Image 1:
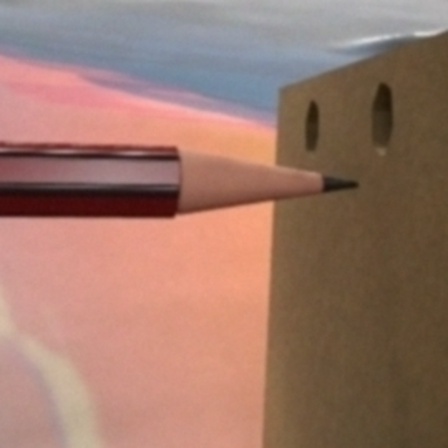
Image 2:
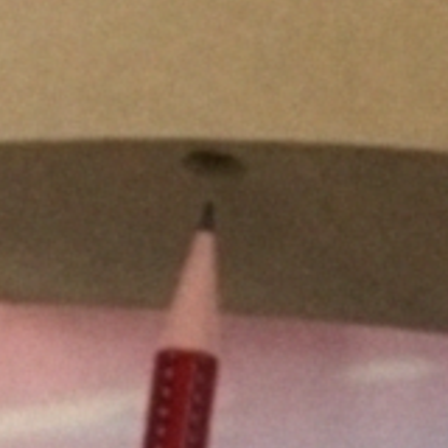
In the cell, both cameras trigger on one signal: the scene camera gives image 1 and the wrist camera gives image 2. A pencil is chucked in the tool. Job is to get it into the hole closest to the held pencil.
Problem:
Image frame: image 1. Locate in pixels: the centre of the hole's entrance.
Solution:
[381, 118]
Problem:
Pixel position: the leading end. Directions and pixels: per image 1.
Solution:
[358, 184]
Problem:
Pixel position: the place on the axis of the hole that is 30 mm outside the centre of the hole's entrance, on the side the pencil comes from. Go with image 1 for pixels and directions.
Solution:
[85, 103]
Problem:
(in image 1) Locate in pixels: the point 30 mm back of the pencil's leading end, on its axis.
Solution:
[60, 180]
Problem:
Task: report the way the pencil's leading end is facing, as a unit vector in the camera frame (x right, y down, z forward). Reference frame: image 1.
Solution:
[0.95, 0.06, 0.31]
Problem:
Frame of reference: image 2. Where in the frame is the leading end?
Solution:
[209, 202]
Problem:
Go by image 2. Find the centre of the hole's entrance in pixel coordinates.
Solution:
[213, 165]
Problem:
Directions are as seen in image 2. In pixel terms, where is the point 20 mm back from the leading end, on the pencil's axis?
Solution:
[186, 364]
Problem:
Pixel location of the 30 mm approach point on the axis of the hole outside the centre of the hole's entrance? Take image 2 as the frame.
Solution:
[175, 423]
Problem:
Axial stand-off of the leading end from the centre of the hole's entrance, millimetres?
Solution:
1.7 mm
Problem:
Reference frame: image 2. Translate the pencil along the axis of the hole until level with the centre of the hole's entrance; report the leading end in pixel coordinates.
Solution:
[211, 189]
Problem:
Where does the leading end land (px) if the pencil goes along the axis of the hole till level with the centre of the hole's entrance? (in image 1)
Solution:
[374, 185]
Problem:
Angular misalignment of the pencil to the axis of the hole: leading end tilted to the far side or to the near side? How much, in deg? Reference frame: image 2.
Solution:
Near side, 1°
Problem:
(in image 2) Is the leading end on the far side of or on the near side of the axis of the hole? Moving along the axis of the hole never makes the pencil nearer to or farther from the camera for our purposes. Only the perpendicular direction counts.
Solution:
Far side
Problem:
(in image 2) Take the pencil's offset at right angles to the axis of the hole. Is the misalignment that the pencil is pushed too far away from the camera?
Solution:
Yes
